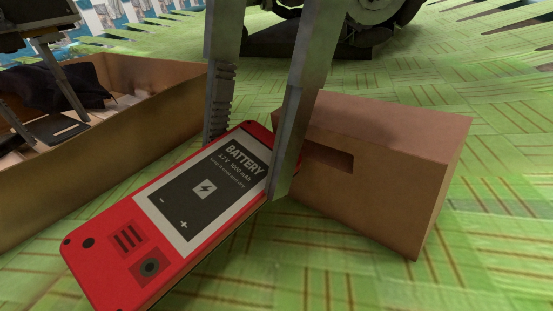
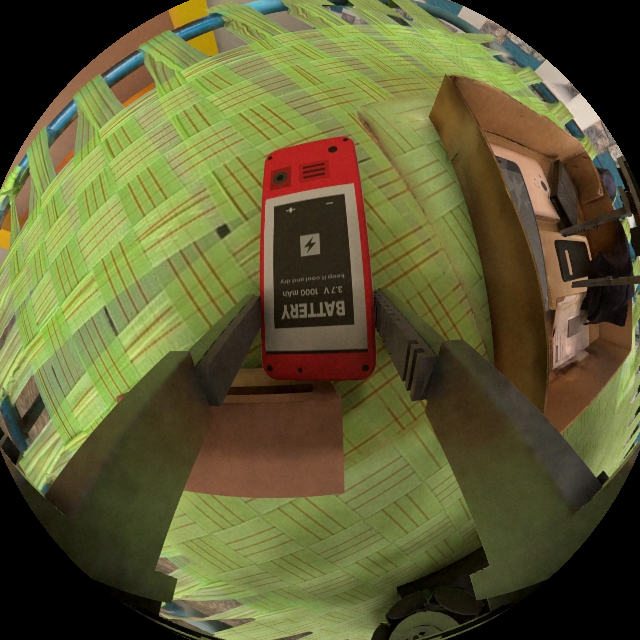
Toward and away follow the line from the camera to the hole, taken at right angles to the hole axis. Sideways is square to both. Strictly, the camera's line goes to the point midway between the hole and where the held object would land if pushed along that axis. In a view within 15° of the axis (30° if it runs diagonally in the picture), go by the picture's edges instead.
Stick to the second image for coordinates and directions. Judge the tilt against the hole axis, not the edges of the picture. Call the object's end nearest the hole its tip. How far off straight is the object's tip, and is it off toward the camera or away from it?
3°, toward the camera
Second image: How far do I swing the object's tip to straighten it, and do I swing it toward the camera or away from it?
3°, away from the camera
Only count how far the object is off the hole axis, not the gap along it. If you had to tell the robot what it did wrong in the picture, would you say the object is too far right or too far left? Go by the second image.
I'd say it's too far right.
